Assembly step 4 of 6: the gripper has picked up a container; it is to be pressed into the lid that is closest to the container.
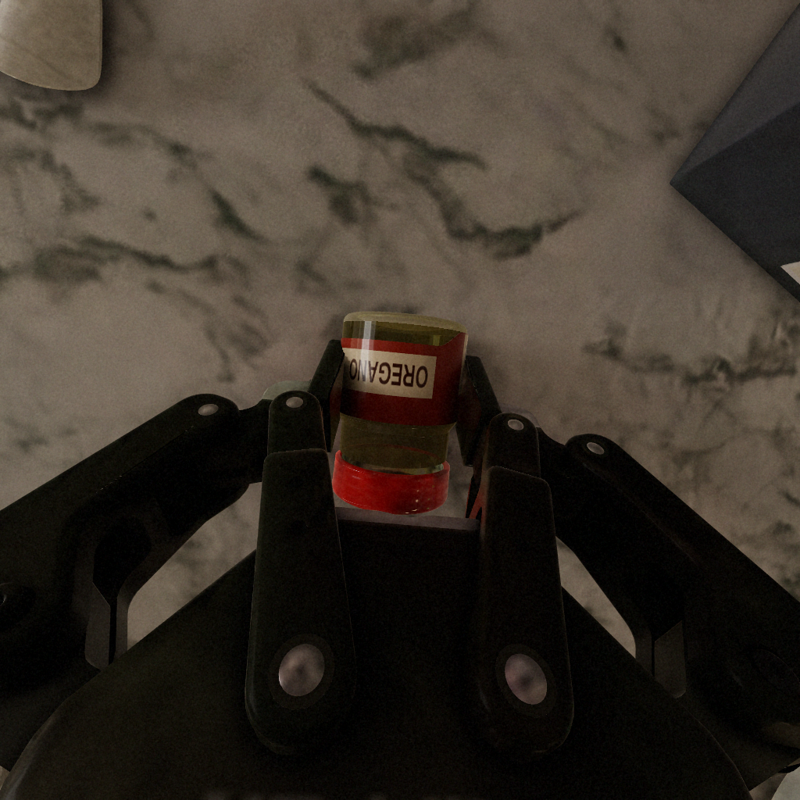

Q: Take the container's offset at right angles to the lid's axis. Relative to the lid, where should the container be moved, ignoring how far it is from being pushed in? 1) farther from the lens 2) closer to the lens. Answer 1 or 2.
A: 1
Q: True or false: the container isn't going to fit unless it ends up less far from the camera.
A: False
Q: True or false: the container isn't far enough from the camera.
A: True
